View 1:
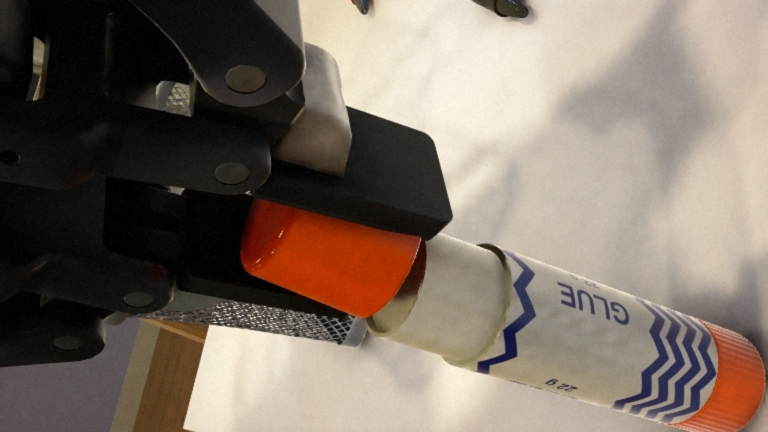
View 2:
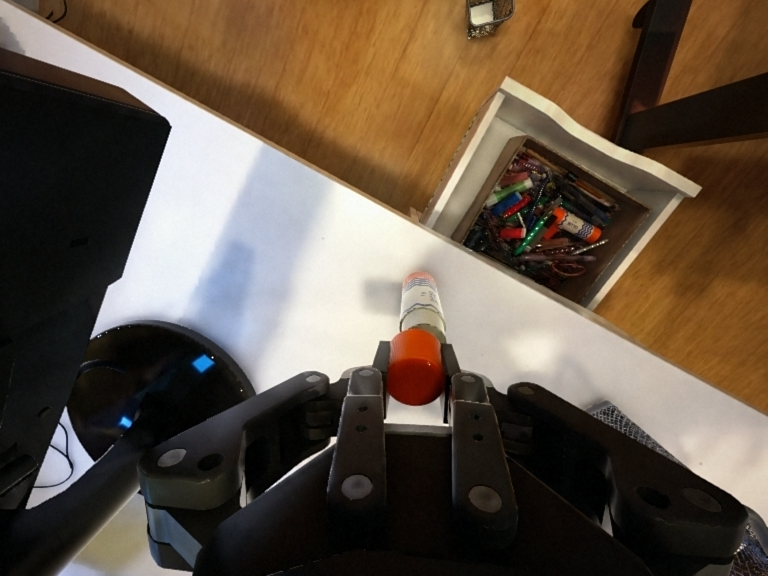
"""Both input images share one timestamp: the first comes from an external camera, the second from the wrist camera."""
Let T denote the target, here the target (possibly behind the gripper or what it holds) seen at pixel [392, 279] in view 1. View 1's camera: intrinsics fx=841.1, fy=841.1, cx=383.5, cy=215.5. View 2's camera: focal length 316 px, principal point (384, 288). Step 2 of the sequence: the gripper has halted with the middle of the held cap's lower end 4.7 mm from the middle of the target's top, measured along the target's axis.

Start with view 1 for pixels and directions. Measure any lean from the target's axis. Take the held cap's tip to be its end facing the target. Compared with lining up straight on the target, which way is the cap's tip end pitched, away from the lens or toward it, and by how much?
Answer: Toward the lens, 3°

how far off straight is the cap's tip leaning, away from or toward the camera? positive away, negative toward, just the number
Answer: -3°

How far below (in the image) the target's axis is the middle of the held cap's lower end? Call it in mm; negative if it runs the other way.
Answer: -4.6

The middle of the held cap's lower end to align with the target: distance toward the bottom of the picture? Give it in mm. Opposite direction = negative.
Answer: 4.6

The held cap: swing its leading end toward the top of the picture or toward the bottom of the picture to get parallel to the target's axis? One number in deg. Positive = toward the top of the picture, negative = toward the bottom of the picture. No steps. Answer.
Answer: 4

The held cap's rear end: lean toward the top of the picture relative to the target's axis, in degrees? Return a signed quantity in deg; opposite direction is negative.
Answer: 4

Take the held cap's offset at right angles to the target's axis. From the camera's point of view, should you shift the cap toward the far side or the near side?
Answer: The far side
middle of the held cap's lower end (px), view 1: (384, 251)
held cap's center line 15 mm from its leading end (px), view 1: (316, 222)
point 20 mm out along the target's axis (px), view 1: (302, 250)
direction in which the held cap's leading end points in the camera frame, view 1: [0.83, 0.38, 0.40]
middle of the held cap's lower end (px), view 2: (414, 351)
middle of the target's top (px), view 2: (423, 344)
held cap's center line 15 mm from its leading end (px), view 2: (414, 370)
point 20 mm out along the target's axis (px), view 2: (425, 364)
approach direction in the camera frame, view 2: [0.08, -0.31, 0.95]
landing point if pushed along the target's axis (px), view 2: (414, 347)
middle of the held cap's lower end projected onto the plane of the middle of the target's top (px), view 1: (404, 258)

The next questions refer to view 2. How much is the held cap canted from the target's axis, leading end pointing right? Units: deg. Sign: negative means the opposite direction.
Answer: 1
